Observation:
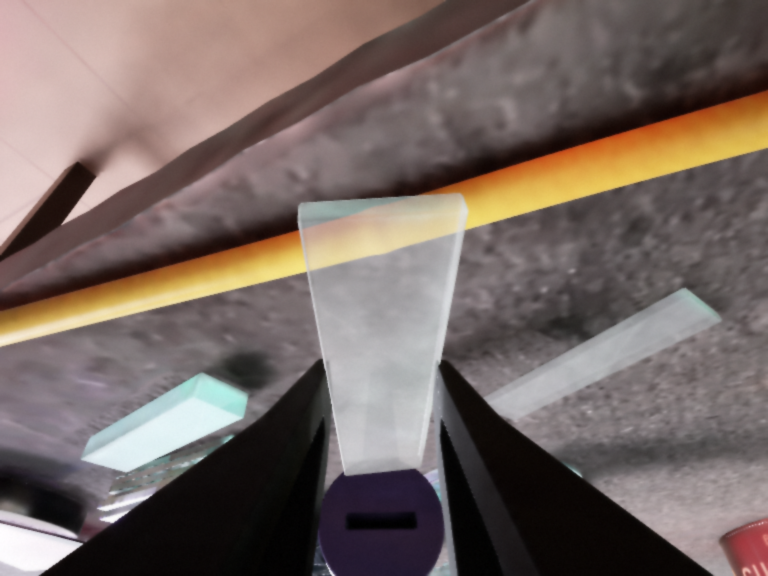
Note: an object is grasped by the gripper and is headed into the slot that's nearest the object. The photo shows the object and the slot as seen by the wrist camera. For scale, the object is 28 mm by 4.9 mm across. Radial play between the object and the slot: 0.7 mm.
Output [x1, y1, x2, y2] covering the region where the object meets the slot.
[250, 306, 520, 576]
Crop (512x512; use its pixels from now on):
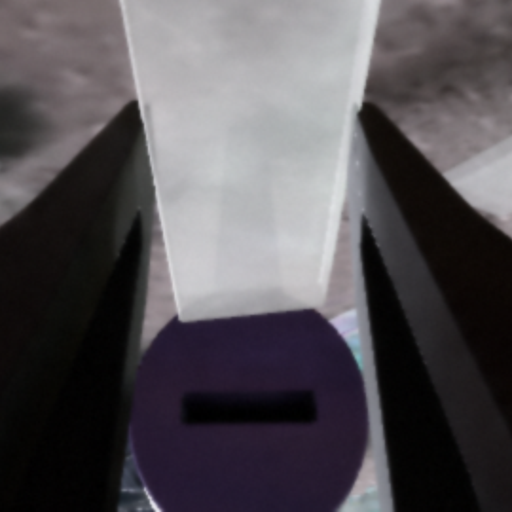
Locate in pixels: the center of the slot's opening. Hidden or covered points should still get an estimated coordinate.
(248, 407)
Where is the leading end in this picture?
(251, 302)
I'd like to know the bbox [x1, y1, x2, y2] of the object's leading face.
[178, 282, 324, 323]
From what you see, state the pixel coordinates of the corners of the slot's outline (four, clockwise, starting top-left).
(181, 392), (315, 390), (317, 422), (180, 424)
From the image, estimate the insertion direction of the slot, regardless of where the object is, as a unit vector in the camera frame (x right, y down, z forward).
[-0.01, 0.67, 0.74]
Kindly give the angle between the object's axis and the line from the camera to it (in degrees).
20 degrees
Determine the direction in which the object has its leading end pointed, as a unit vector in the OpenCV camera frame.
[0.00, 0.66, 0.75]
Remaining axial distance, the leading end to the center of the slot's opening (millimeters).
Unclear from nearly end-on: probably 17 to 39 mm. A look from the side would settle it.
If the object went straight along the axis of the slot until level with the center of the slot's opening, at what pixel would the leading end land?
(250, 359)
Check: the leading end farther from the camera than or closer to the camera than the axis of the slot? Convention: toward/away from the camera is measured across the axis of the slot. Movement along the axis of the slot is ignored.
farther
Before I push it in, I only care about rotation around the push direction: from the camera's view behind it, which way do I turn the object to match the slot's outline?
Clockwise
